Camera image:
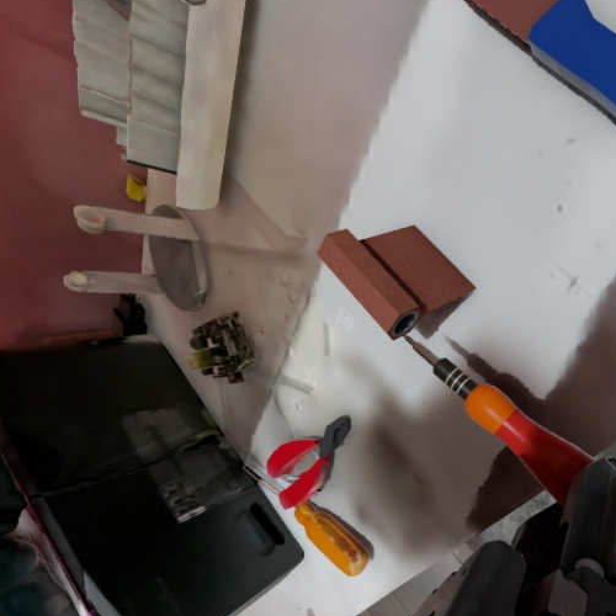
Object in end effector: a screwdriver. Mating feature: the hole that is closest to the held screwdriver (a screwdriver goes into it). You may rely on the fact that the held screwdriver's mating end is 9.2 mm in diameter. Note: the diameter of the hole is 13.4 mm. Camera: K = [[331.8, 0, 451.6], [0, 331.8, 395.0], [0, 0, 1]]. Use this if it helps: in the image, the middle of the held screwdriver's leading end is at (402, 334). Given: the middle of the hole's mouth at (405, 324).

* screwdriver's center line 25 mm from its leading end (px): (443, 368)
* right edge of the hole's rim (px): (415, 314)
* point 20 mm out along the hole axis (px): (431, 353)
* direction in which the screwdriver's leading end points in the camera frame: [-0.74, -0.64, 0.21]
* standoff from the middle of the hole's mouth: 7.2 mm
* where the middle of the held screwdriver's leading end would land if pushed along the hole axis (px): (392, 323)
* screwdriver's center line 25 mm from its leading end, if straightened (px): (438, 374)
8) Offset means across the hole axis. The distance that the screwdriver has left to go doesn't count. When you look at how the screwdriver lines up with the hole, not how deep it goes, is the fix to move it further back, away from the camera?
Yes
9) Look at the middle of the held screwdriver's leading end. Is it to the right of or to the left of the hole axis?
left
